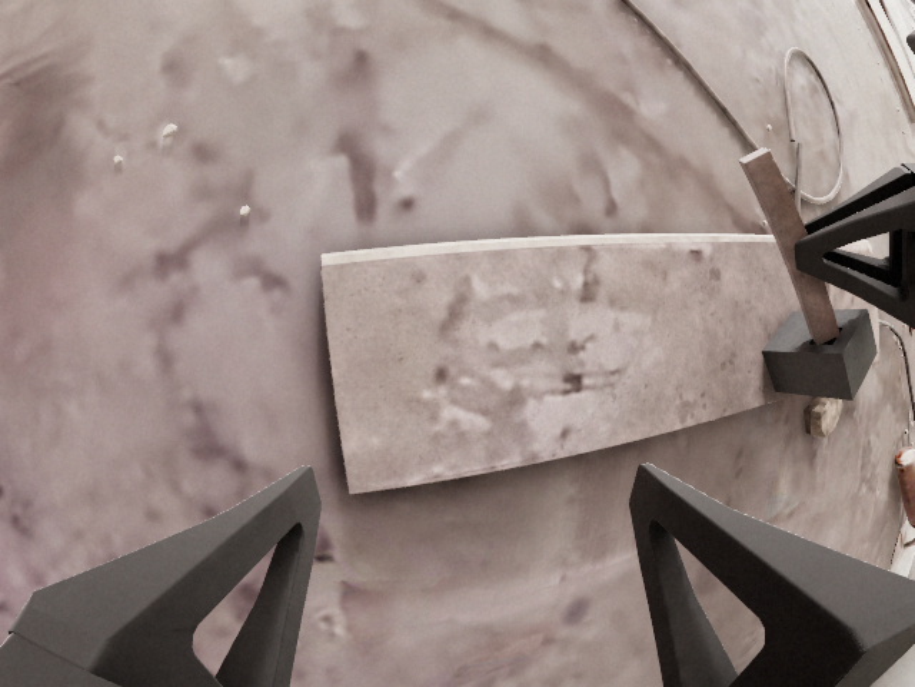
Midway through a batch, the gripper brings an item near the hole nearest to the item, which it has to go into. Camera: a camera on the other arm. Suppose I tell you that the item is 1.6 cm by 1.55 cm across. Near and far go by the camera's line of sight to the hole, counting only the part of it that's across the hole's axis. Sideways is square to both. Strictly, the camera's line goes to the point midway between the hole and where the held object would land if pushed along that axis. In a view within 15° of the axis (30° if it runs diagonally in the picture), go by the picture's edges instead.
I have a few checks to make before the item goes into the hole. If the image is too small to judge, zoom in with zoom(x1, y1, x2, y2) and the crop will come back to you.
zoom(750, 220, 900, 370)
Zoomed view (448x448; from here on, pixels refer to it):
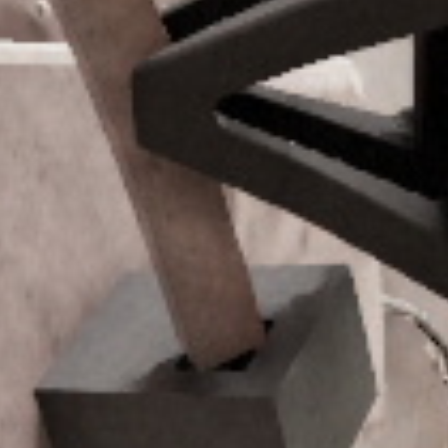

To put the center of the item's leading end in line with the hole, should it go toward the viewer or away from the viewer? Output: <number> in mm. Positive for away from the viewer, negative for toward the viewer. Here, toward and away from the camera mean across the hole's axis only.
2

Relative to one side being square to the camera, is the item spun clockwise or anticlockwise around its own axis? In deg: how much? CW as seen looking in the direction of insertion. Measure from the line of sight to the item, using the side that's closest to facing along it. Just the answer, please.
anticlockwise, 10°

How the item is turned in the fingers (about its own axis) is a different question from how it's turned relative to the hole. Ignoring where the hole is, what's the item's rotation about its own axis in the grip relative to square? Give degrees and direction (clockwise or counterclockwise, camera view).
15° counterclockwise

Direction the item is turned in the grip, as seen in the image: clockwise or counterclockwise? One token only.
counterclockwise

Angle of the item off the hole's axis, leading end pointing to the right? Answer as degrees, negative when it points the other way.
1

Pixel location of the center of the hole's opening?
[225, 343]

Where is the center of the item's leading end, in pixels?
[222, 341]

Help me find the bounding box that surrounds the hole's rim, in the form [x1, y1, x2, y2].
[172, 318, 276, 371]

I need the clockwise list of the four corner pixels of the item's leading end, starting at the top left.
[176, 338], [243, 307], [269, 343], [199, 376]

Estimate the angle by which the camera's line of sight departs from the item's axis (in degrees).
59°

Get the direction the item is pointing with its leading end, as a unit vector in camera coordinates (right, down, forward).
[0.55, 0.81, 0.19]

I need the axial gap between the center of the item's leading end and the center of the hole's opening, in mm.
2 mm

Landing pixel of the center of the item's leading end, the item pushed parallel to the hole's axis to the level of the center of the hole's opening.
[224, 349]
